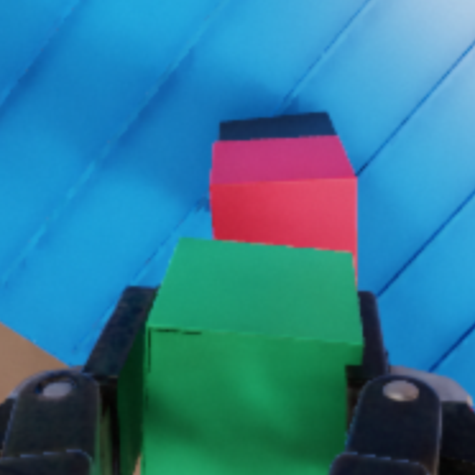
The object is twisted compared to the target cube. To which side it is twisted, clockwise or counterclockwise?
Clockwise
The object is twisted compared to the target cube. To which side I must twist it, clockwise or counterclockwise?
Counterclockwise
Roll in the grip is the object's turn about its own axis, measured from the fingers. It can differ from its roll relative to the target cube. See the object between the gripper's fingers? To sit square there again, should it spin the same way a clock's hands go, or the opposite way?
It should spin the opposite way to a clock's hands, by 7°.
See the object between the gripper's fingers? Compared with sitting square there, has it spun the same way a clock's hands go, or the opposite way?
It has spun the same way as a clock's hands, by 7°.
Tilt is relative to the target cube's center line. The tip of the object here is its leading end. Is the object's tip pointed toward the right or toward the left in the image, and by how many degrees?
Toward the right, 5°
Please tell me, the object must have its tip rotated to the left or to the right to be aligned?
To the left.
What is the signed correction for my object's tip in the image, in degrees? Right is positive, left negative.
-5°
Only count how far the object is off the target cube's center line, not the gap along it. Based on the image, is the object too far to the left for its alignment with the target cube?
Yes
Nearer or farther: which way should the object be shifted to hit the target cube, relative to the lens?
Nearer
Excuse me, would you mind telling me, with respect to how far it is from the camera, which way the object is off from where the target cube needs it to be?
Too far from the camera
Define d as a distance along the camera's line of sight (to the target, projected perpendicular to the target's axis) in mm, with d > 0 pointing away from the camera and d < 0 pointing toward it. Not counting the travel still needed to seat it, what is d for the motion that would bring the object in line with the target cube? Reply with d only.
-2
